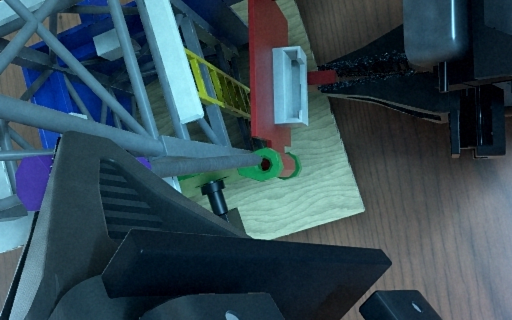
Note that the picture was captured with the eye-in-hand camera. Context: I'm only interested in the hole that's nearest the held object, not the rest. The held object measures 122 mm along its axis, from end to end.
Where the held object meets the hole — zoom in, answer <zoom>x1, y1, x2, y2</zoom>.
<zoom>210, 120, 310, 220</zoom>
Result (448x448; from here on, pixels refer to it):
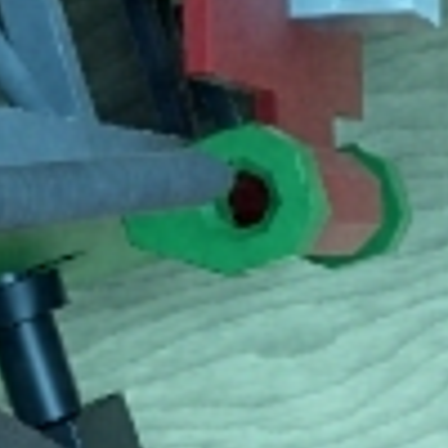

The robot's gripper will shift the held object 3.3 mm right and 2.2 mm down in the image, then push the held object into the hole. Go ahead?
No. That move goes the wrong way. Tilt the held object's tail end 17° right and 5° up in the image, pivoting on its leading end. Move the held object 3.3 mm left and 2.2 mm down in the image. Then guide it straight in.
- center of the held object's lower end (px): (226, 174)
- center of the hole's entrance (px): (238, 199)
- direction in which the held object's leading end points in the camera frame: [0.52, -0.06, 0.85]

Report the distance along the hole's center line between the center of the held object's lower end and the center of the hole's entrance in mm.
Unclear when looking along the axis: about 14 to 41 mm. A look from the side would settle it.
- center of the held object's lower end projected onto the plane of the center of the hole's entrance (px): (267, 179)
